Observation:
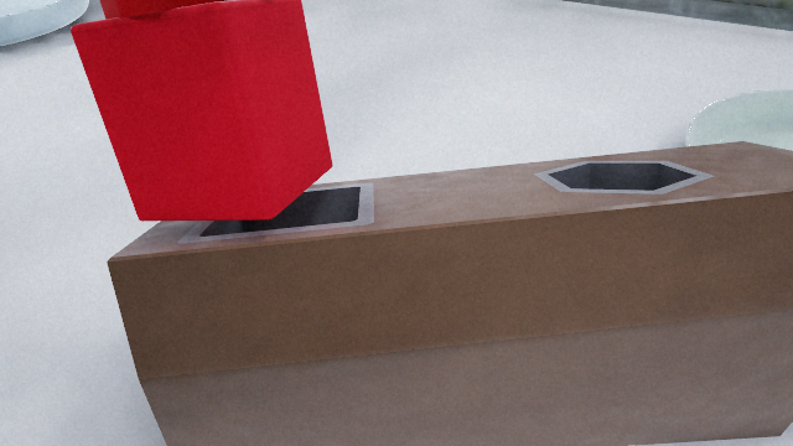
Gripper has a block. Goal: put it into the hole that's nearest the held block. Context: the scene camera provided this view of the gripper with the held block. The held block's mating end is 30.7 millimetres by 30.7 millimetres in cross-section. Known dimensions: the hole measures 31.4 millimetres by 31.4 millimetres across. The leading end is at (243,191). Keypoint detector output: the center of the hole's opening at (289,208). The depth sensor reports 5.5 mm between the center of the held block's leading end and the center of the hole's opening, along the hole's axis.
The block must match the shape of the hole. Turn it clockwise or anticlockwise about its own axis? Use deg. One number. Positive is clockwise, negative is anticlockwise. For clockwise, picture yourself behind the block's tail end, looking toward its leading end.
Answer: -19

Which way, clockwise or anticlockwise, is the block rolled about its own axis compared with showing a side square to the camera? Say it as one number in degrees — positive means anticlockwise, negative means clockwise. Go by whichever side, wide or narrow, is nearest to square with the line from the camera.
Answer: -36

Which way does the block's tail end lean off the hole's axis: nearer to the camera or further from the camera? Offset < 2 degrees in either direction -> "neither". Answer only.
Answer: nearer

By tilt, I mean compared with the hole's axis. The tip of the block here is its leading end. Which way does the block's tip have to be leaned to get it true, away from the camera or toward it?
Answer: Toward

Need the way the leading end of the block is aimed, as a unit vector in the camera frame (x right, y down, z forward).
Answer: [0.13, 0.91, 0.40]

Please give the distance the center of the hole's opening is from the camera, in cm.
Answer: 12.0 cm

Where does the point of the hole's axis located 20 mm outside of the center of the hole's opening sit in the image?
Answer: (275,118)

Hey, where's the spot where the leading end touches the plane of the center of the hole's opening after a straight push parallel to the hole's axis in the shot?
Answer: (247,215)

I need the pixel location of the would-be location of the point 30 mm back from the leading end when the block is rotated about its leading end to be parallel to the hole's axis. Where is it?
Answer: (216,45)
